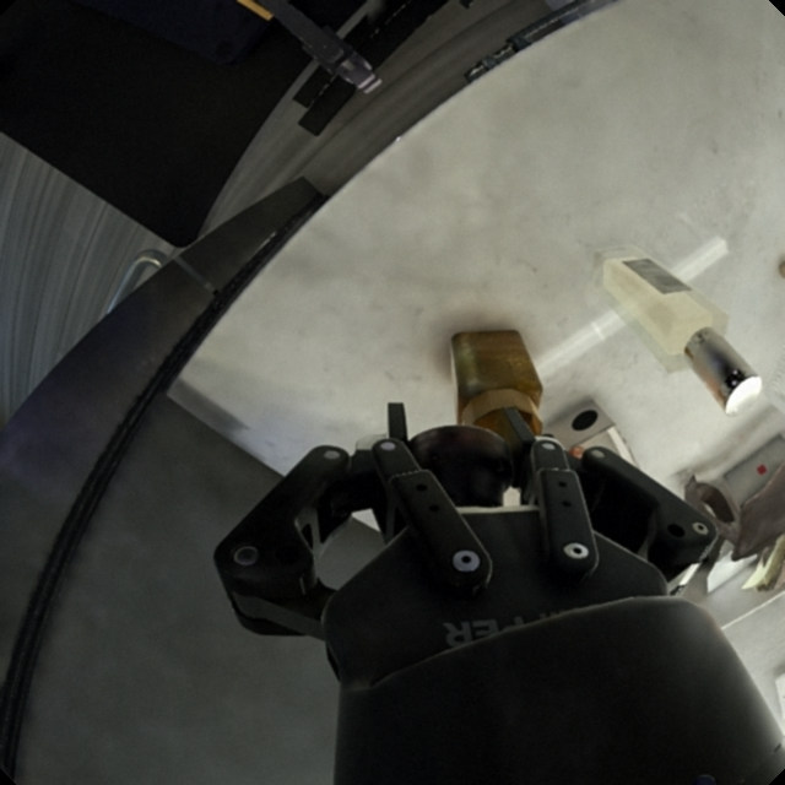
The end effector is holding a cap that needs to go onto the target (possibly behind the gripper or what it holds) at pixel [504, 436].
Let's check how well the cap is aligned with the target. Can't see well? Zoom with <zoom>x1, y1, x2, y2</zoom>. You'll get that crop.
<zoom>350, 260, 670, 580</zoom>
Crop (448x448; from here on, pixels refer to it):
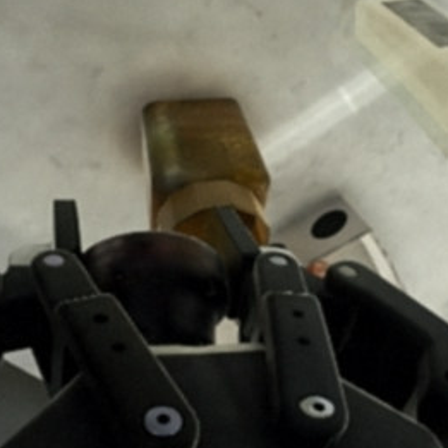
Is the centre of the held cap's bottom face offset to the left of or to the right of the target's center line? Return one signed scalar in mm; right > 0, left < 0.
-23.6
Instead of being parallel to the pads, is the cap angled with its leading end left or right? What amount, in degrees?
4° right
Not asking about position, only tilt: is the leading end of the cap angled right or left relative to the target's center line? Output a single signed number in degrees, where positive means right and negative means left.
4
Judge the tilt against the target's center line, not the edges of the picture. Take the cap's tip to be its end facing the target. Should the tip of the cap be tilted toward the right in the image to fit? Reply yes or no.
no
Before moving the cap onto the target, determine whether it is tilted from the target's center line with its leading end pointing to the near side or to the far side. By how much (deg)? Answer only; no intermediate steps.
3° to the near side
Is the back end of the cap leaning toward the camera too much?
No
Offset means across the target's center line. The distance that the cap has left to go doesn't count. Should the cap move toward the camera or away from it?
away
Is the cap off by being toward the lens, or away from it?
Toward the lens, 16.5 mm.
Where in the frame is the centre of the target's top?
[216, 246]
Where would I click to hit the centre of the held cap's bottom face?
[147, 273]
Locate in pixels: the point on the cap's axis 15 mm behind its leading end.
[149, 316]
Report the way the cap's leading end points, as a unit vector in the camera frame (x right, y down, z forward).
[0.07, -0.69, 0.72]
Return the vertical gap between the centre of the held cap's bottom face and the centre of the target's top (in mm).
19.5
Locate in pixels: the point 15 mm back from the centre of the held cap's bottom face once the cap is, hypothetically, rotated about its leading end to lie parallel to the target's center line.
[152, 314]
